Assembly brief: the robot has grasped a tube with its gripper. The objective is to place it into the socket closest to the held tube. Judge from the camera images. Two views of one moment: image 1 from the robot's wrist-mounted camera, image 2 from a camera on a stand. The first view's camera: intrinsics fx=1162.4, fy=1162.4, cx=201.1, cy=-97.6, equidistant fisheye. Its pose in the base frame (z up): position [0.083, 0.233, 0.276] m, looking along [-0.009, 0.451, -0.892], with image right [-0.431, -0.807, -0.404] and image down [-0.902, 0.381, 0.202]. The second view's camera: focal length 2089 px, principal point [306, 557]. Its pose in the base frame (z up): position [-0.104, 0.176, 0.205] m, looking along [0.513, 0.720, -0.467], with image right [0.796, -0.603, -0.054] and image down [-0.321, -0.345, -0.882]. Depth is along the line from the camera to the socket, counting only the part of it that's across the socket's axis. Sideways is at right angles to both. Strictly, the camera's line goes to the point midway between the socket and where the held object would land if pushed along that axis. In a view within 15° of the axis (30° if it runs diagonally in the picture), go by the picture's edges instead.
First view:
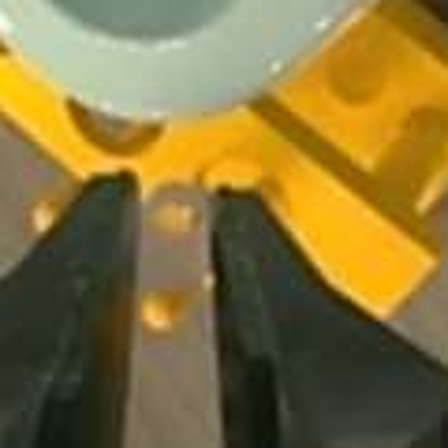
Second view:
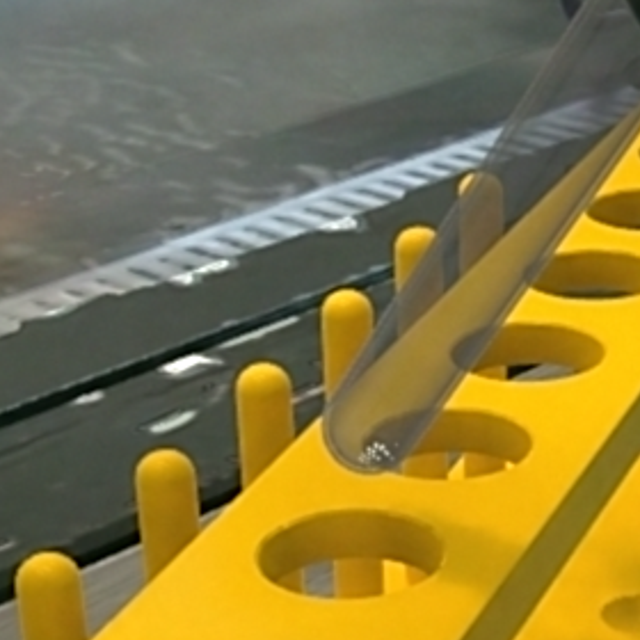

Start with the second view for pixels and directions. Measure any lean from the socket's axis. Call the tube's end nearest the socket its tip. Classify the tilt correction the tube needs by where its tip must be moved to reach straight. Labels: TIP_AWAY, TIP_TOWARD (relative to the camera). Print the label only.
TIP_TOWARD
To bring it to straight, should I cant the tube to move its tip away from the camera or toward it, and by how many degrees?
Tip toward the camera, 21°
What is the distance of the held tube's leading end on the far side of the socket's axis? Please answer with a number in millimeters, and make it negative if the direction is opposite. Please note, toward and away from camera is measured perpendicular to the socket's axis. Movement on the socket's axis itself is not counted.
10.3
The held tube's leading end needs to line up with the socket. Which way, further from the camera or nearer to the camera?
nearer
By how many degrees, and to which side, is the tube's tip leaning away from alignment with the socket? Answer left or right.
28 degrees, left
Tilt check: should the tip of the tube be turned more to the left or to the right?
right
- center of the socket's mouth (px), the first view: [240, 211]
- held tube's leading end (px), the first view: [175, 209]
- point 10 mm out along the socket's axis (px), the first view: [219, 234]
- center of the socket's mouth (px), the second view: [350, 552]
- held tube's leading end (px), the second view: [348, 457]
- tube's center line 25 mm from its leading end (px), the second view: [446, 313]
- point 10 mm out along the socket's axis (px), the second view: [346, 474]
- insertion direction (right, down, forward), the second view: [0.05, 0.88, 0.47]
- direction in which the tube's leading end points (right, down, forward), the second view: [-0.42, 0.61, 0.68]
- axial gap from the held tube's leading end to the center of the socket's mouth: 7.3 mm
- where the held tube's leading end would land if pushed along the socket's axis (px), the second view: [351, 512]
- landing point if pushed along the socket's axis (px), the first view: [191, 193]
